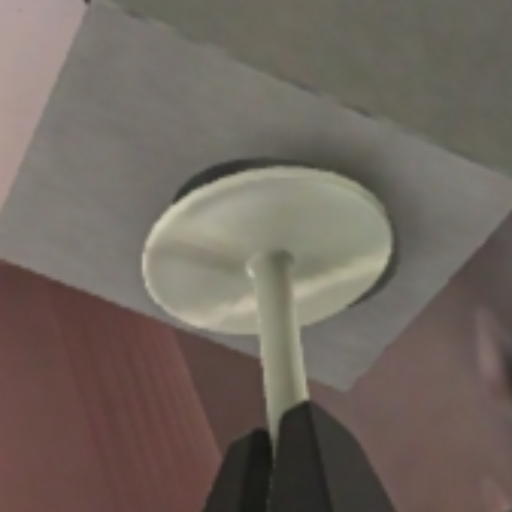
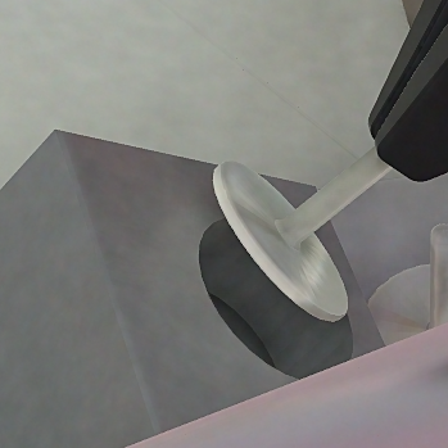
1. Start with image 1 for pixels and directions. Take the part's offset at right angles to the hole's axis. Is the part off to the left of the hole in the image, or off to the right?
It's off to the left.
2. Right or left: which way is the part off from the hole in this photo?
It's off to the left.
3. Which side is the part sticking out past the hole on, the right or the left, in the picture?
left
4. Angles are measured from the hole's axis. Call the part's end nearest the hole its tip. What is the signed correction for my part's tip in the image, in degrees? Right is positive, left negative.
16°
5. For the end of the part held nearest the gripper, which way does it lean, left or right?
right
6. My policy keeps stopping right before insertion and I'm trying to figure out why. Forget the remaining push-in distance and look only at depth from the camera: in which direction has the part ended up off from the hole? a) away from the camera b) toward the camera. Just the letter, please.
b
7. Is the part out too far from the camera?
No
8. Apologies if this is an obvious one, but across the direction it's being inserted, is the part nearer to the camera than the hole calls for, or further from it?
nearer
